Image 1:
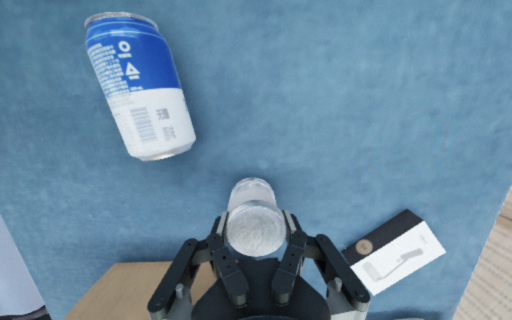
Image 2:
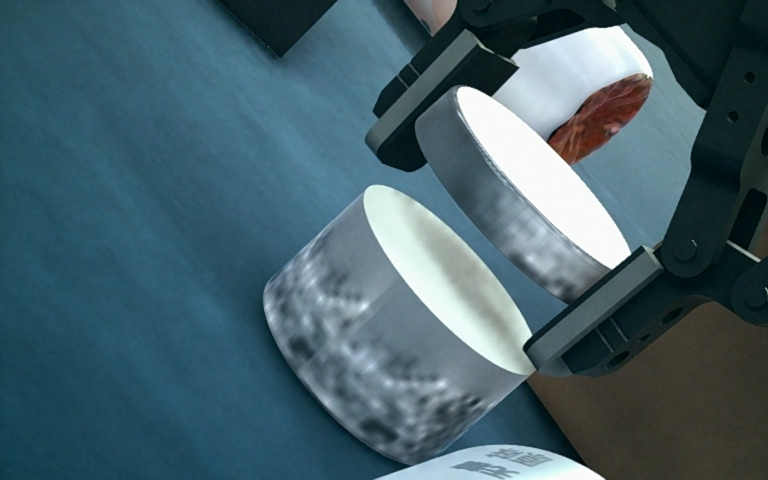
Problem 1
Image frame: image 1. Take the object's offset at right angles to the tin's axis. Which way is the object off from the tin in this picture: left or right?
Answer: right
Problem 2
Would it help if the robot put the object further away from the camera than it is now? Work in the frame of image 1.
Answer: No
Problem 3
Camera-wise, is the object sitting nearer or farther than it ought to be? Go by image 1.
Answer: farther
